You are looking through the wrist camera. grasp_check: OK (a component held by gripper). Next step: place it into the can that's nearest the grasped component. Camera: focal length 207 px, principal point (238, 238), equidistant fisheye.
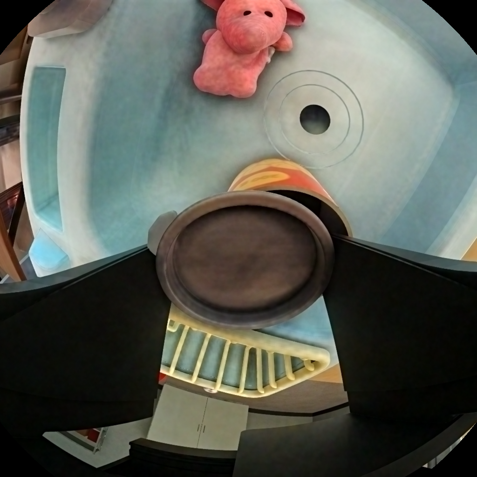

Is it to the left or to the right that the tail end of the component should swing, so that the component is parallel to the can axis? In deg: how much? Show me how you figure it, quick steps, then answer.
Leading end at (245, 266)
10 mm back along its center line: (246, 284)
If it were straight, that would be at (242, 284)
The difference has a component of 4.1 px to the right
At about 2.83 px/mm, that's 4.1 / 2.83 = 1.4 mm
Its tail end leans asin(1.4 / 10) = 8° that way, so its leading end points to the left
Final answer: left, 8 degrees
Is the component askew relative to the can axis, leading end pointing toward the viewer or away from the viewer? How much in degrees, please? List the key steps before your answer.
Leading end at (245, 266)
10 mm back along its center line: (246, 284)
If it were straight, that would be at (242, 284)
The difference has a component of 0.2 px toward the viewer
At about 1.96 px/mm, that's 0.2 / 1.96 = 0.1 mm
Its tail end leans asin(0.1 / 10) = 1° that way, so its leading end points away from the viewer
Final answer: away, 1 degree
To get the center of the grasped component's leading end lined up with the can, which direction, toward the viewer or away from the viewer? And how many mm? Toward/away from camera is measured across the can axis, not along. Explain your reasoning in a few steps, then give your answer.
Leading end at (245, 266), can at (278, 259)
Gap along the axis ≈ 4.4 mm
Pushed straight in, it lands at (246, 259)
Its miss has a component of 1.0 px away from the viewer
Scale that way ≈ 1.93 px/mm
Offset = 1.0 / 1.93 = 0.5 mm
Final answer: toward, 0.5 mm
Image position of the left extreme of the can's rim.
(207, 255)
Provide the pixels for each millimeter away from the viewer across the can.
1.9
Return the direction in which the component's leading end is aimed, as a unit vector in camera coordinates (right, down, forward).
[-0.02, -0.54, 0.84]
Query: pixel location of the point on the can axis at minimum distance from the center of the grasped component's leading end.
(279, 266)
